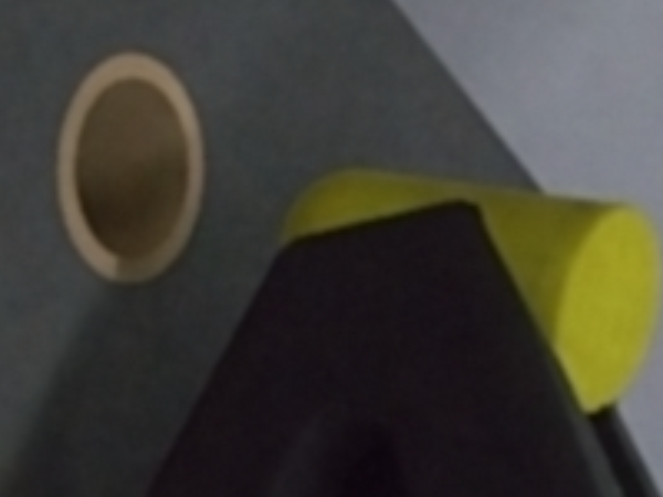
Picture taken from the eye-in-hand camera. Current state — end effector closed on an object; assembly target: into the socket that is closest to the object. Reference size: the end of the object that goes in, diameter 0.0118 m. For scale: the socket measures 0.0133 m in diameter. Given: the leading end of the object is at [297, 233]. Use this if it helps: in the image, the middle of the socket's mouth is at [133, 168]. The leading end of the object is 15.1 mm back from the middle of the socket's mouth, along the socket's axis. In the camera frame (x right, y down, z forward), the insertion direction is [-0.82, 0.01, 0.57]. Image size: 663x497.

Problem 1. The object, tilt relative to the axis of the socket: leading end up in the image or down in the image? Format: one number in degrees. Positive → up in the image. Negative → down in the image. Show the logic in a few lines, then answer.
Leading end at [297, 233]
20 mm back along its center line: [549, 295]
If it were straight, that would be at [557, 240]
The difference has a component of 55.1 px down in the image
At about 15.91 px/mm, that's 55.1 / 15.91 = 3.5 mm
Its back end leans asin(3.5 / 20) = 10° that way, so its leading end points up in the image
Final answer: 10
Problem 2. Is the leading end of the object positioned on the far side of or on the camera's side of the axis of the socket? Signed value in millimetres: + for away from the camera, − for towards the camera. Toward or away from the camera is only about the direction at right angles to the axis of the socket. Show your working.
Leading end at [297, 233], socket at [133, 168]
Gap along the axis ≈ 15.1 mm
Pushed straight in, it lands at [125, 229]
Its miss has a component of 6.8 px towards the camera
Scale that way ≈ 8.8 px/mm
Offset = 6.8 / 8.8 = 0.8 mm
Final answer: -0.8
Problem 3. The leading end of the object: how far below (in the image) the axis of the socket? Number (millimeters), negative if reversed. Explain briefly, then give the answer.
Leading end at [297, 233], socket at [133, 168]
Gap along the axis ≈ 15.1 mm
Pushed straight in, it lands at [125, 229]
Its miss has a component of 61.3 px down in the image
Scale that way ≈ 13.82 px/mm
Offset = 61.3 / 13.82 = 4.4 mm
Final answer: 4.4
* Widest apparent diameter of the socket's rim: 182 px
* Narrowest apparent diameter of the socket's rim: 115 px
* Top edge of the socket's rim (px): [135, 76]
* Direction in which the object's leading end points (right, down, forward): [-0.79, -0.16, 0.58]
